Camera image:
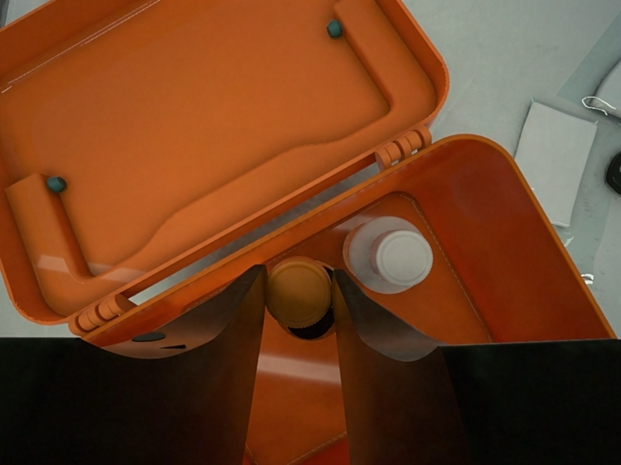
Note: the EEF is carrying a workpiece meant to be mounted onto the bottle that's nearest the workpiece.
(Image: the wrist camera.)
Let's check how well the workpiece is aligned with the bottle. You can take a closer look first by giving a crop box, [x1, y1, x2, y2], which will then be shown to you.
[210, 190, 380, 360]
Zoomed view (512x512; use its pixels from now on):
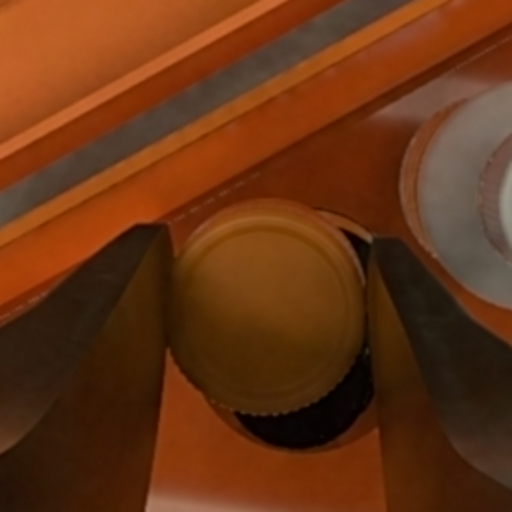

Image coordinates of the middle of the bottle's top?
(297, 375)

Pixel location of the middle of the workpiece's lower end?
(268, 294)

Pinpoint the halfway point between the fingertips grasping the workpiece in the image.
(264, 215)

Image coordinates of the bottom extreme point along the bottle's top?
(297, 450)

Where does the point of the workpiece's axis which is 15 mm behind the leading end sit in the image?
(264, 310)

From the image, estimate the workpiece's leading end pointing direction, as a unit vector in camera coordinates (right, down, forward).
[0.01, 0.01, 1.00]

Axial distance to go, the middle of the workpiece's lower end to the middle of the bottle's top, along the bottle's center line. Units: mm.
Can't tell exactly from nearly end-on: roughly 6 to 25 mm. A side view would help.

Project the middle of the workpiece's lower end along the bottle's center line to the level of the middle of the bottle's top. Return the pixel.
(272, 285)

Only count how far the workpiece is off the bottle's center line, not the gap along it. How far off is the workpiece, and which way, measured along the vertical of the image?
14.5 mm toward the top

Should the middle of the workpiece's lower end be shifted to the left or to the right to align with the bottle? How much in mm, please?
Right, 4.0 mm

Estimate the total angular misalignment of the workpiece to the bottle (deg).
1 deg
